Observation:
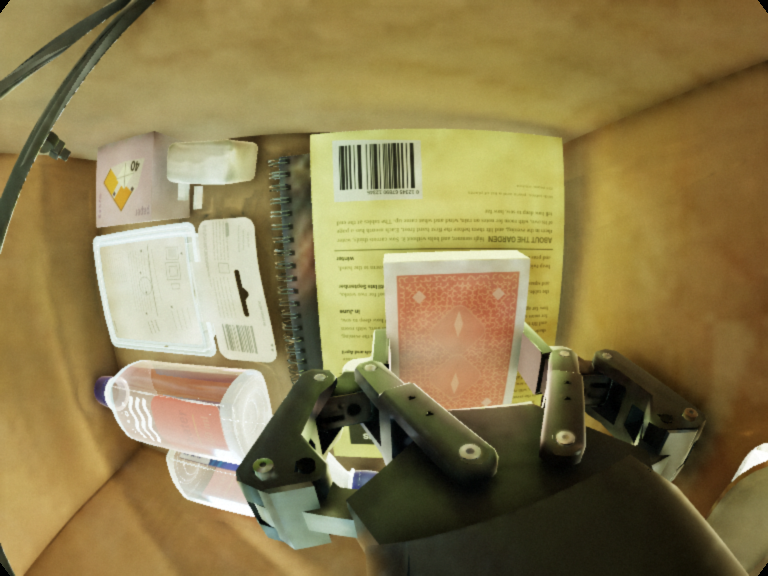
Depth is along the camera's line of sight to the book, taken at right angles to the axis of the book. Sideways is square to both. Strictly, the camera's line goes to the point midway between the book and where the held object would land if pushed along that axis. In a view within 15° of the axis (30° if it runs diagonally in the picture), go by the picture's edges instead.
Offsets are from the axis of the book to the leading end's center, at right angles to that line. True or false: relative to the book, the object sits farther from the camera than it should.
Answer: True
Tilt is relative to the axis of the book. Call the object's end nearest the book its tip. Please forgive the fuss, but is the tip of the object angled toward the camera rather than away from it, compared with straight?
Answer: Yes
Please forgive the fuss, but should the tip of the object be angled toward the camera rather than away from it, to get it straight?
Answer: No
